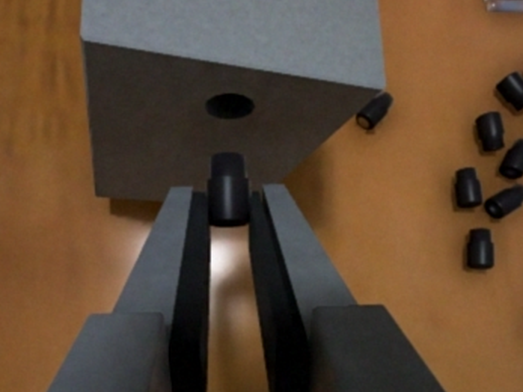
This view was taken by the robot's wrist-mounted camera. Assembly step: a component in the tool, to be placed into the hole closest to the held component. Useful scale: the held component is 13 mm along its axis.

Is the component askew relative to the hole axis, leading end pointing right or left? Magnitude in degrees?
0°
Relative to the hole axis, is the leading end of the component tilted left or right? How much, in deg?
0°
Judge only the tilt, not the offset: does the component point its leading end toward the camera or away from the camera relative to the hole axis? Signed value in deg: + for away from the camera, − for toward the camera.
-6
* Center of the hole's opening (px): (229, 107)
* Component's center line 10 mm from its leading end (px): (228, 211)
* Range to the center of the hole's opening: 8.3 cm
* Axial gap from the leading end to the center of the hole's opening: 10 mm
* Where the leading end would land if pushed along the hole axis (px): (226, 108)
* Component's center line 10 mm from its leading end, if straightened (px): (228, 210)
